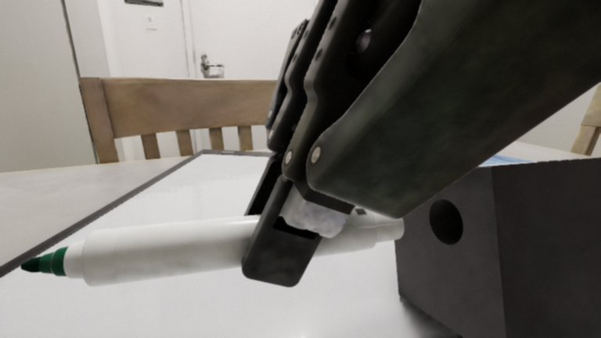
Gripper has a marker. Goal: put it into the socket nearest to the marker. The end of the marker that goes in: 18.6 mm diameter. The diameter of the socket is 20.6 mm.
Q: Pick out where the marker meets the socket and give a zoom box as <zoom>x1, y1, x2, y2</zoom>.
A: <zoom>300, 140, 480, 320</zoom>
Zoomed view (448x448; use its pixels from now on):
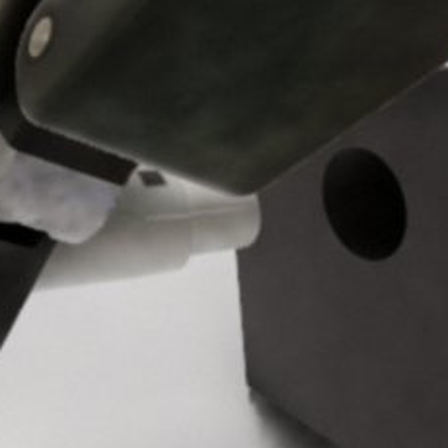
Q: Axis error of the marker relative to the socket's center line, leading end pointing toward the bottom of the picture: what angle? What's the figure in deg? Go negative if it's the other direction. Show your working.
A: Leading end at [240, 208]
20 mm back along its center line: [134, 220]
If it were straight, that would be at [135, 221]
The difference has a component of 1.5 px toward the top of the picture
At about 6.16 px/mm, that's 1.5 / 6.16 = 0.2 mm
Its back end leans asin(0.2 / 20) = 1° that way, so its leading end points toward the bottom of the picture
Answer: 1
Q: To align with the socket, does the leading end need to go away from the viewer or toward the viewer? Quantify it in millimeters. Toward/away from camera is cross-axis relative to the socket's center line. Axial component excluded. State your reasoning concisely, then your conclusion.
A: Leading end at [240, 208], socket at [361, 203]
Gap along the axis ≈ 25.1 mm
Pushed straight in, it lands at [361, 192]
Its miss has a component of 2.8 px toward the viewer
Scale that way ≈ 3.9 px/mm
Offset = 2.8 / 3.9 = 0.7 mm
Answer: Away, 0.7 mm
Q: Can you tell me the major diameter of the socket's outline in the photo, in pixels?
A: 117 px
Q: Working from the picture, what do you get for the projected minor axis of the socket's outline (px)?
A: 79 px
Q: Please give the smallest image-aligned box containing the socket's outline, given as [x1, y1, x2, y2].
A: [322, 147, 406, 260]
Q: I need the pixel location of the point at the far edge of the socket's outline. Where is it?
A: [324, 207]
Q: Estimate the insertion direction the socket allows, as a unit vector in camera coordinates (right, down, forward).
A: [0.97, -0.06, 0.25]
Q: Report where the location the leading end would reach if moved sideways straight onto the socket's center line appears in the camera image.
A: [240, 219]
